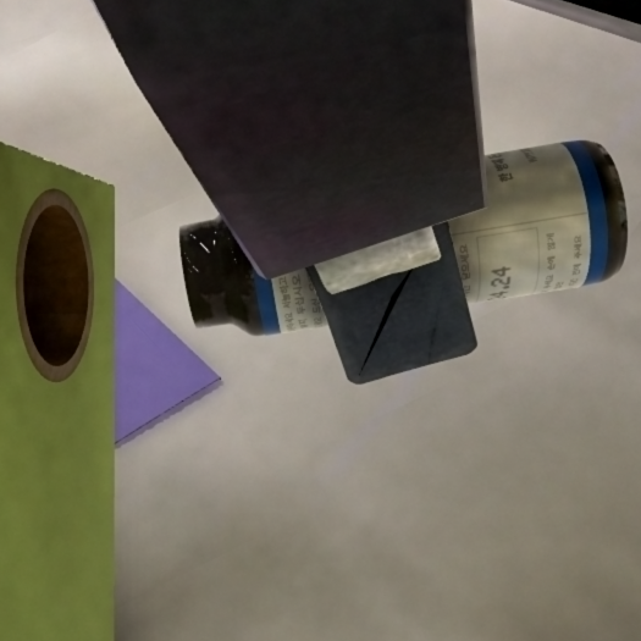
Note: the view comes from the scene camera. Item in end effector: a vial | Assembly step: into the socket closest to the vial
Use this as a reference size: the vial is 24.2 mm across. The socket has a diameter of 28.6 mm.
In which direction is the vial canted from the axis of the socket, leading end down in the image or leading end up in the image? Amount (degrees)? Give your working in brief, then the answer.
Leading end at (189, 277)
50 mm back along its center line: (482, 229)
If it were straight, that would be at (491, 273)
The difference has a component of 46.0 px up in the image
At about 6.13 px/mm, that's 46.0 / 6.13 = 7.5 mm
Its tail end leans asin(7.5 / 50) = 9° that way, so its leading end points down in the image
Answer: Down, 9°
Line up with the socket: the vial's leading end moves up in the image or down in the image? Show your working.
Leading end at (189, 277), socket at (58, 285)
Gap along the axis ≈ 23.9 mm
Pushed straight in, it lands at (61, 278)
Its miss has a component of 7.4 px up in the image
Scale that way ≈ 5.61 px/mm
Offset = 7.4 / 5.61 = 1.3 mm
Answer: Down
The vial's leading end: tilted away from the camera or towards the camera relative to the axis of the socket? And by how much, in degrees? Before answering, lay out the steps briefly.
If it were straight, the vial would be seen about 74° from end-on
It's seen about 84° from end-on
Its tail end leans 84 - 74 = 10° away from the camera, so its leading end points towards the camera
Answer: Towards, 10°
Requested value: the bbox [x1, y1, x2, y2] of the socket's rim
[23, 204, 88, 366]
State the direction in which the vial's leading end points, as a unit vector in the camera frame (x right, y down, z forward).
[-0.98, 0.16, 0.10]
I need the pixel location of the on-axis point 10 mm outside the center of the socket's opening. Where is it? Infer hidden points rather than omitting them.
(111, 285)
